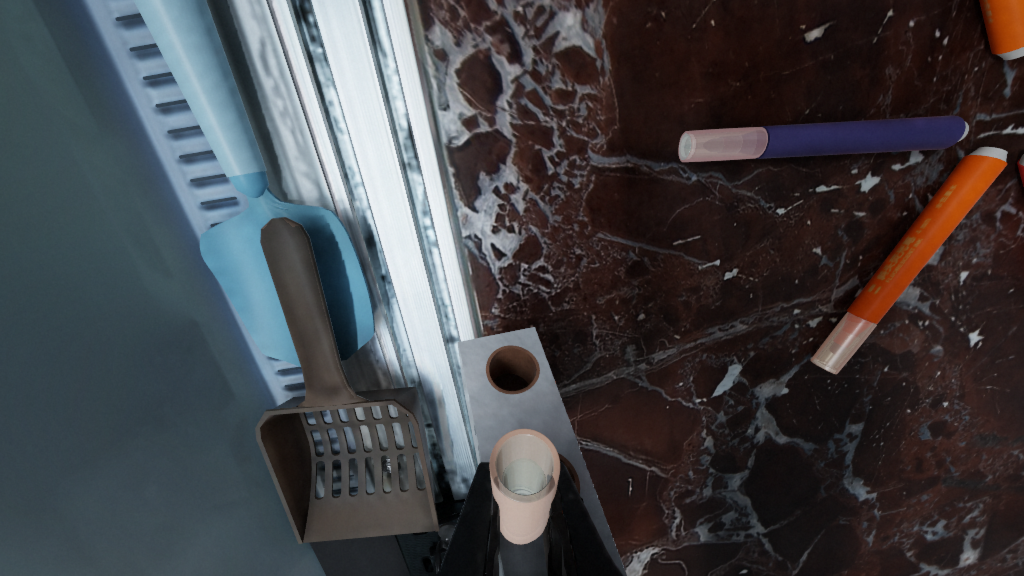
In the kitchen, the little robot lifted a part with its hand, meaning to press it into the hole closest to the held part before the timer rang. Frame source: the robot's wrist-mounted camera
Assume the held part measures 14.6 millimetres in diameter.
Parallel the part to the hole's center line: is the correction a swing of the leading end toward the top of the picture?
Yes
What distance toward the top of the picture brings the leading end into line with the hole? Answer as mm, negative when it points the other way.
9
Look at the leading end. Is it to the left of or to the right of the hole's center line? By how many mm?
Left, 8 mm
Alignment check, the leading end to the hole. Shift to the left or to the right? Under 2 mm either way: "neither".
Right
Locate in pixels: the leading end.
(522, 513)
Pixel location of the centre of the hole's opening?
(546, 484)
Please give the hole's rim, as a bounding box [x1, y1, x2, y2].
[518, 453, 575, 518]
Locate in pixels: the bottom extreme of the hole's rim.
(548, 518)
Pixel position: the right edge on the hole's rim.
(575, 484)
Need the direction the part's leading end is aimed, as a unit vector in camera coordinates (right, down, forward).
[0.01, 0.72, 0.69]
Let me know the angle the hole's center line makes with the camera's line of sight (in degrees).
14.1°
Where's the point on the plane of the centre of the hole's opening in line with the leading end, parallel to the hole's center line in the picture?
(519, 518)
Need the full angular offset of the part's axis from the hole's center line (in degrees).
6.1°
